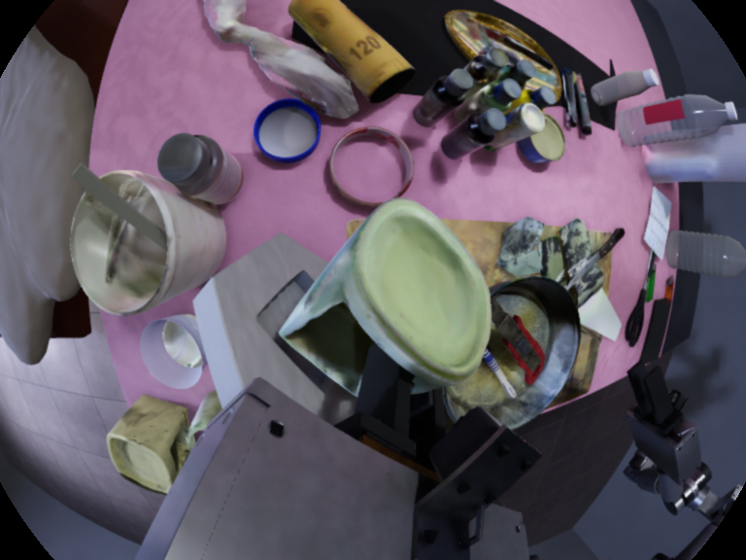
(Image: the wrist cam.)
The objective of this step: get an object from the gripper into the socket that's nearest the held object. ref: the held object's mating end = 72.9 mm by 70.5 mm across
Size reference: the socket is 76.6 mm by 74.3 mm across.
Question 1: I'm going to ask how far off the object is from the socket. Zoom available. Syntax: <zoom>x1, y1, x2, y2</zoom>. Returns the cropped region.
<zoom>200, 220, 530, 550</zoom>
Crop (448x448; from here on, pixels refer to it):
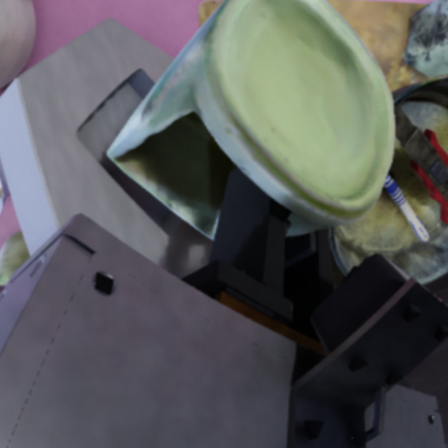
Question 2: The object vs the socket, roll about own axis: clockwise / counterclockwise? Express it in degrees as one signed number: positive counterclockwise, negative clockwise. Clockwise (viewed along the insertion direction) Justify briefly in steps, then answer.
Across its leading end, its midline runs from (140, 102) to (241, 190)
Matched to the socket, that would run from (144, 98) to (238, 194)
So it's rolled about 5° counterclockwise
Final answer: 5
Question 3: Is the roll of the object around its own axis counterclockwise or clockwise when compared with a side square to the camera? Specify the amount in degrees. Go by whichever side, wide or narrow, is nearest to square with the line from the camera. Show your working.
Across its leading end, its midline runs from (140, 102) to (241, 190)
Square to the camera, that would run from (163, 87) to (223, 210)
So it's rolled about 27° counterclockwise
Final answer: Counterclockwise, 27°
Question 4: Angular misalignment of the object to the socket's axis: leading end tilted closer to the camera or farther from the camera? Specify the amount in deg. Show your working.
If it were straight, the object would be seen about 51° from end-on
It's seen about 34° from end-on
Its rear end leans 51 - 34 = 17° closer to the camera, so its leading end points farther from the camera
Final answer: Farther, 17°
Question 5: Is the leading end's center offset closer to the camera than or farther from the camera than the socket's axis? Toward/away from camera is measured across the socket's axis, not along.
Closer
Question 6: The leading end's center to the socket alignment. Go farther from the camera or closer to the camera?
Farther
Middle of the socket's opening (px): (153, 146)
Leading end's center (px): (193, 148)
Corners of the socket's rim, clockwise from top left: (70, 130), (141, 64), (215, 156), (171, 239)
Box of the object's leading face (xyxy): [100, 60, 264, 243]
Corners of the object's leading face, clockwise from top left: (175, 60), (264, 143), (213, 243), (100, 153)
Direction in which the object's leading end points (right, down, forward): [-0.58, 0.37, 0.72]
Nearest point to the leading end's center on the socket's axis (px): (191, 125)
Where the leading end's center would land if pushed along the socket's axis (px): (154, 167)
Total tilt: 17°
